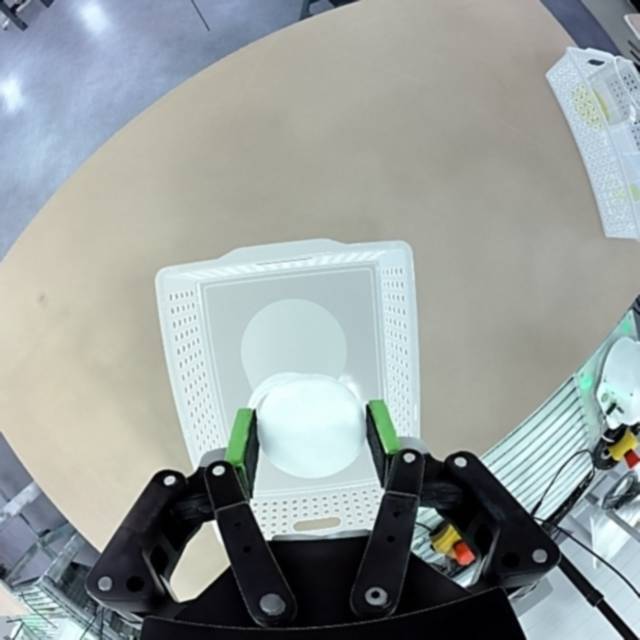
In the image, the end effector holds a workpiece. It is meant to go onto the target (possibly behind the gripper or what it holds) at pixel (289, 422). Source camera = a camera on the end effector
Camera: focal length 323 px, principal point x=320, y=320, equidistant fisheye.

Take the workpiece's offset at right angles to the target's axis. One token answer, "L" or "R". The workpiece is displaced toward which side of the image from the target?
R
